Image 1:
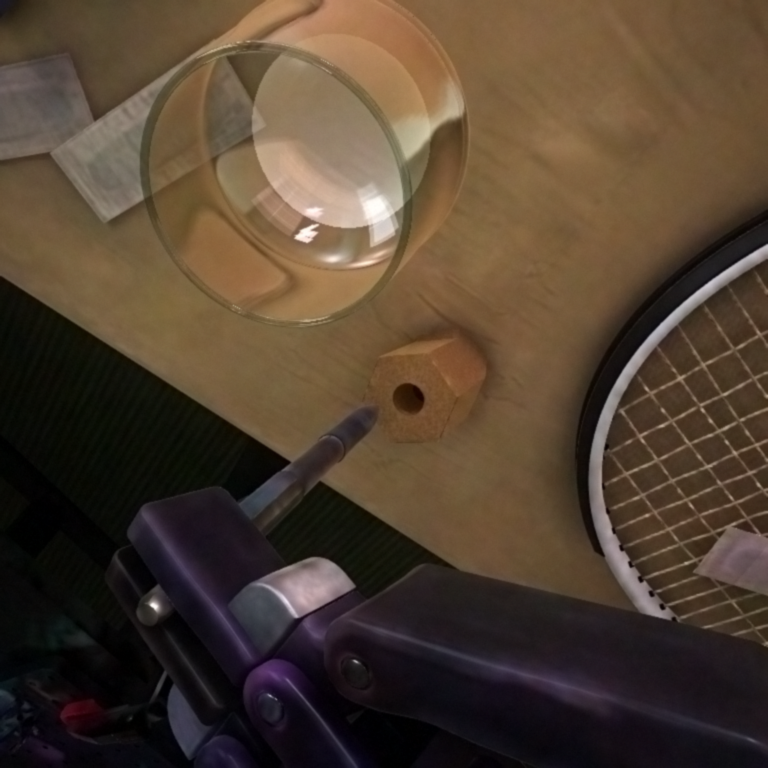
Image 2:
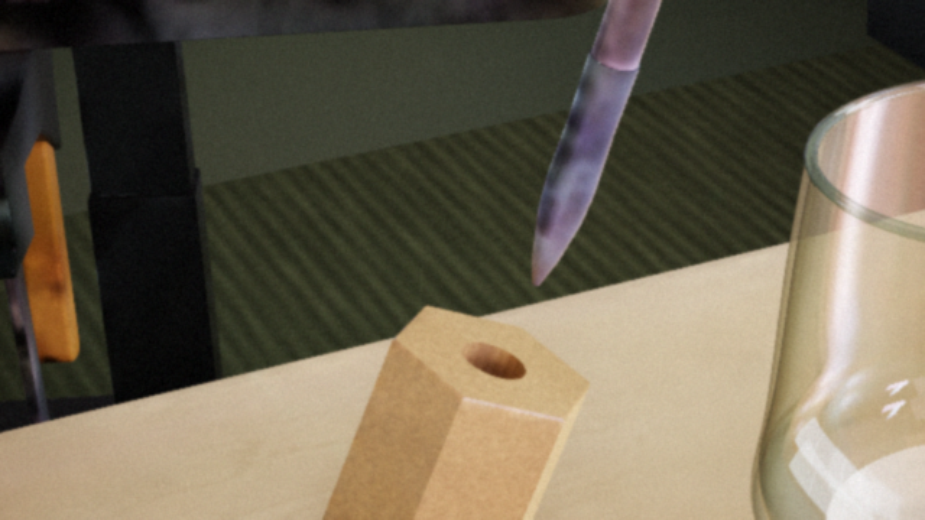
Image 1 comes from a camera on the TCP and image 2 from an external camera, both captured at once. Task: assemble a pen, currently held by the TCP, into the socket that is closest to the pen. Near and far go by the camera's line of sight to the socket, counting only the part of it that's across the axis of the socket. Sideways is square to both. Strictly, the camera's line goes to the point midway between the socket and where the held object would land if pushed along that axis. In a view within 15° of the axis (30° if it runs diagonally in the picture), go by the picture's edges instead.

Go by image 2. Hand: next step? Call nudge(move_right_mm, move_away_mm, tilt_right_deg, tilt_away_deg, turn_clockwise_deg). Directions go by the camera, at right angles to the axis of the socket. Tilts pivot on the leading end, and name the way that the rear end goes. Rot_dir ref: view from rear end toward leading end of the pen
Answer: nudge(-1.9, -6.2, 3, 7, 0)
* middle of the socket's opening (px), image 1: (408, 399)
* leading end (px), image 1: (377, 406)
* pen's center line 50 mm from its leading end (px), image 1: (331, 448)
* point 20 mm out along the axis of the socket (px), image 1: (388, 411)
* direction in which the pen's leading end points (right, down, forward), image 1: [0.28, -0.23, 0.93]
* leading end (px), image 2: (535, 284)
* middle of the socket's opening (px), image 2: (493, 360)
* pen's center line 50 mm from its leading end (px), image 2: (614, 61)
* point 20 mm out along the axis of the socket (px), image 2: (529, 272)
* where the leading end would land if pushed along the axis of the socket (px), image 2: (507, 352)
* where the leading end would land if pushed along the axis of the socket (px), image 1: (393, 397)
